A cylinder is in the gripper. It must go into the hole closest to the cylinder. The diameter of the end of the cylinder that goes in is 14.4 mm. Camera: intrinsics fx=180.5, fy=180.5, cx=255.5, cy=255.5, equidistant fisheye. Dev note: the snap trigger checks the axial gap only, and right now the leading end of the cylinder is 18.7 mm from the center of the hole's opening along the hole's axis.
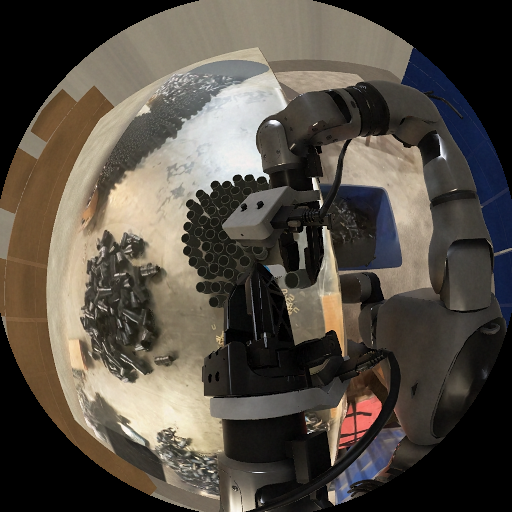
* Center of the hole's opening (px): (291, 280)
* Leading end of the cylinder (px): (281, 270)
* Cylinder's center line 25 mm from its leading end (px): (267, 272)
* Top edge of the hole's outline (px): (290, 272)
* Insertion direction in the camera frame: [0.69, 0.02, 0.73]
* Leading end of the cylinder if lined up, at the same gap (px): (282, 281)
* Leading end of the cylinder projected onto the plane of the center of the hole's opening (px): (290, 269)
